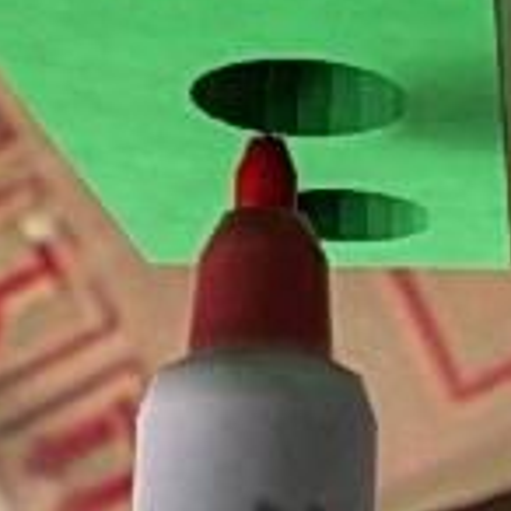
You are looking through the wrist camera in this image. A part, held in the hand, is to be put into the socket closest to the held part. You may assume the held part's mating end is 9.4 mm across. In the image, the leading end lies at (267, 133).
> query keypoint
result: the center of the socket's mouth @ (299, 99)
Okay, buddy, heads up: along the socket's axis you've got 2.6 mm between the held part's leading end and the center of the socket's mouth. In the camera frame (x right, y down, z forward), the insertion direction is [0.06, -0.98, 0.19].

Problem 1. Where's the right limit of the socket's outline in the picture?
(409, 105)
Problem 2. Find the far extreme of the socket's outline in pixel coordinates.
(296, 136)
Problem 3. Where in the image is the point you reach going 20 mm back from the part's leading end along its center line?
(257, 421)
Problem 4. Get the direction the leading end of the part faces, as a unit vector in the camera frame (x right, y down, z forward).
[0.04, -0.98, 0.17]
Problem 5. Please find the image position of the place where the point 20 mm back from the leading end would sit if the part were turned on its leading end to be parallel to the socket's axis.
(249, 419)
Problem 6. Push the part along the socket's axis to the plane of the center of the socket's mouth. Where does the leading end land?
(269, 98)
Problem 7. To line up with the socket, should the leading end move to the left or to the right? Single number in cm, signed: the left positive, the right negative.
-0.20
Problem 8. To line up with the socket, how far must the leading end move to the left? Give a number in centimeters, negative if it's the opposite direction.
-0.20
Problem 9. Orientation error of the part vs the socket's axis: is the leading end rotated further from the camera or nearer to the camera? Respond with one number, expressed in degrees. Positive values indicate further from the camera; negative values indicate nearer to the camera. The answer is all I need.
-1.0
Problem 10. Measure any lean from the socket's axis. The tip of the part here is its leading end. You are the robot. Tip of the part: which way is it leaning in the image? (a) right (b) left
b
